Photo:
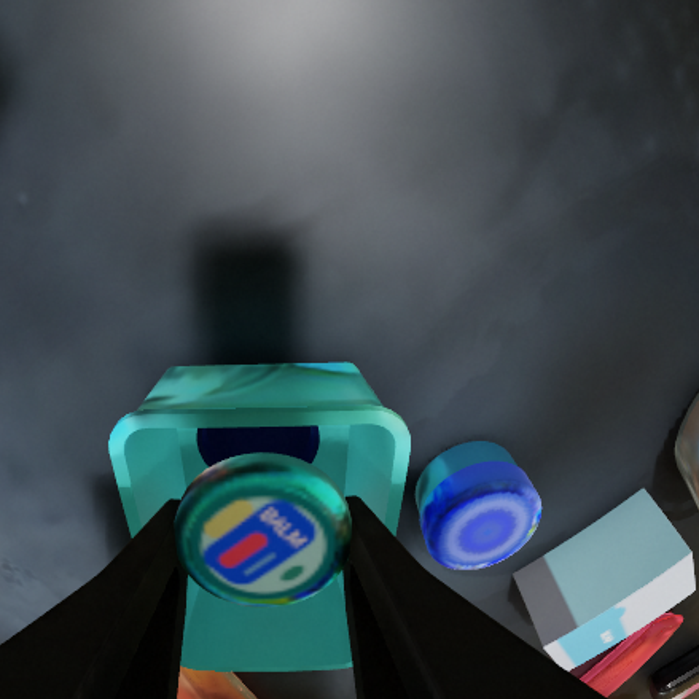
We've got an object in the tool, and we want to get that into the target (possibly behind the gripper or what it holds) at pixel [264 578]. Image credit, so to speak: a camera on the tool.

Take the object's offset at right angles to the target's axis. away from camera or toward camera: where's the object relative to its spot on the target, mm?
toward camera, 34.4 mm
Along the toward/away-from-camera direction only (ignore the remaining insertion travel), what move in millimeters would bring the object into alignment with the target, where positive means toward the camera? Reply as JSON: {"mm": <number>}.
{"mm": -34.4}
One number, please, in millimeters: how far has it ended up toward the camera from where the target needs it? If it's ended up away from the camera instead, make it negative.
+34.4 mm
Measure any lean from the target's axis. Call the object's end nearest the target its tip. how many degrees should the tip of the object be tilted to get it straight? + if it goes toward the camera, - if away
+9°
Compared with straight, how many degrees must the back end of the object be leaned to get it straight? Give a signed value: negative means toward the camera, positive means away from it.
+9°
